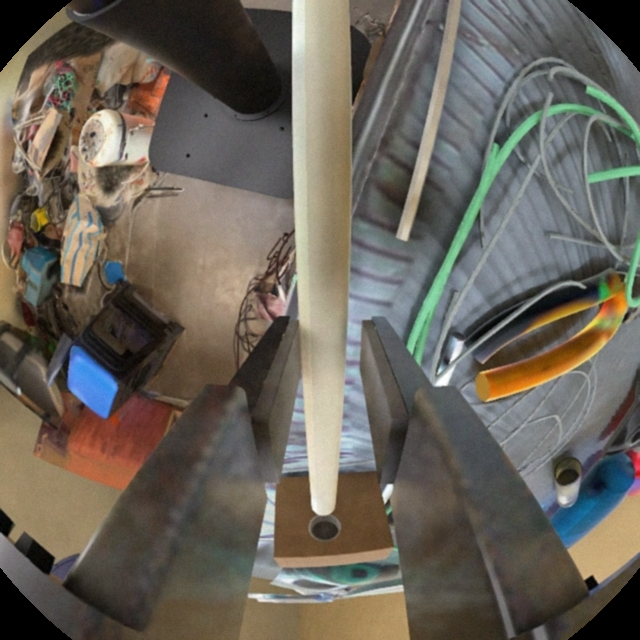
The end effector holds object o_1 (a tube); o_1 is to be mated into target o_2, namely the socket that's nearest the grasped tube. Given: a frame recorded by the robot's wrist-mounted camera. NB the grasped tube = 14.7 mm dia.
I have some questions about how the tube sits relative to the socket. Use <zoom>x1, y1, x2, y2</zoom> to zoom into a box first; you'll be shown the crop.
<zoom>290, 470, 400, 580</zoom>
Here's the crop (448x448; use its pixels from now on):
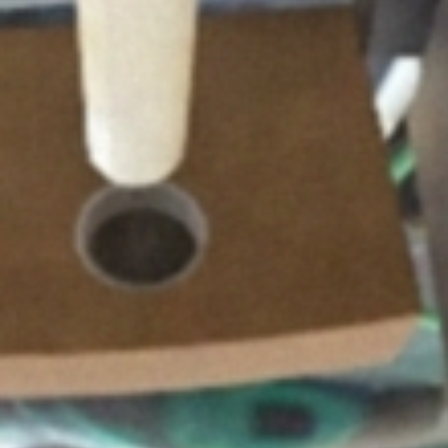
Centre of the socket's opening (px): (141, 233)
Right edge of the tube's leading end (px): (184, 144)
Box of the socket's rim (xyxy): [81, 183, 201, 285]
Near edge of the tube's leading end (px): (137, 187)
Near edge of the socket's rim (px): (143, 286)
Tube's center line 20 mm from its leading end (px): (136, 94)
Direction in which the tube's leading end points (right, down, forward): [0.01, 0.88, 0.48]
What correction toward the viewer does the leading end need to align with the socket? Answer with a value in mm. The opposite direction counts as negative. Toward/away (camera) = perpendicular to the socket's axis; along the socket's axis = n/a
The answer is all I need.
5.8
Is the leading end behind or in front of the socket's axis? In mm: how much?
5.8 mm behind
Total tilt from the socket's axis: 2.0°
